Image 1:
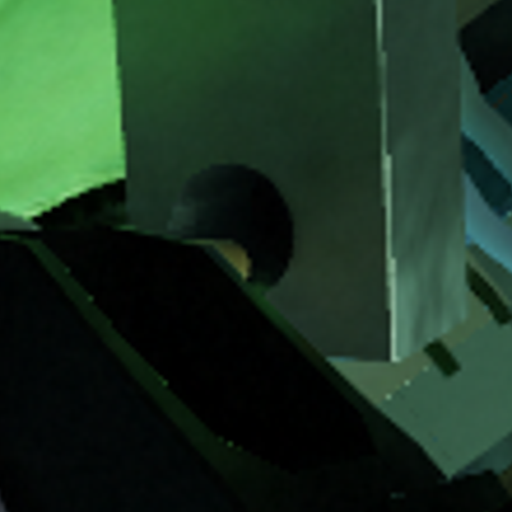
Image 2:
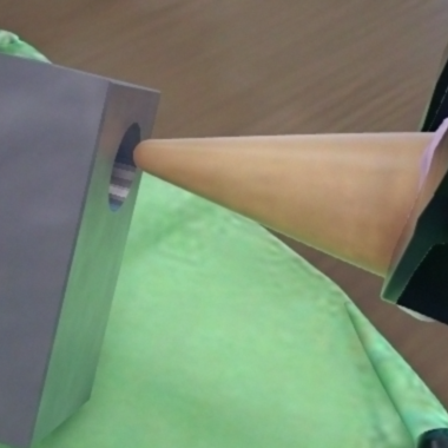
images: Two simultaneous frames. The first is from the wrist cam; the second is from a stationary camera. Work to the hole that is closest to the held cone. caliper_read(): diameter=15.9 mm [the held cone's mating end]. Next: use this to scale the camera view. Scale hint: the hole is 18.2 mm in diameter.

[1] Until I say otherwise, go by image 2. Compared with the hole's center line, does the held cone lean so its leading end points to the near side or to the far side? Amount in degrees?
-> Far side, 1°
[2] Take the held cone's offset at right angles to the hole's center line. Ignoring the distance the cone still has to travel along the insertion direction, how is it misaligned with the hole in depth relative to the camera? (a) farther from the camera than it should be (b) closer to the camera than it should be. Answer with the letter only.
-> b
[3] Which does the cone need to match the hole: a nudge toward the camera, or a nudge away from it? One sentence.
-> It needs a nudge away from the camera.
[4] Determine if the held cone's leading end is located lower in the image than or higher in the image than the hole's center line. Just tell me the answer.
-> Higher
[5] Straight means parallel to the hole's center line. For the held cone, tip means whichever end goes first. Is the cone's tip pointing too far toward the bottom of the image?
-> Yes
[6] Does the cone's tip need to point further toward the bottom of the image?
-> No
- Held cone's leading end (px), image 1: (234, 260)
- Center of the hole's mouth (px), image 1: (229, 232)
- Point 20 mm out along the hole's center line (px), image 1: (150, 258)
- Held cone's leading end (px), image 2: (133, 153)
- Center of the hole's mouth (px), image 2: (125, 167)
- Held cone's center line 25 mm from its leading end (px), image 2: (257, 178)
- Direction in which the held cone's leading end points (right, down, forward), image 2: [-0.97, -0.21, 0.13]
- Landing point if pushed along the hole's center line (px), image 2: (127, 151)
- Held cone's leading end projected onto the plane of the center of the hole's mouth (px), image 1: (239, 258)
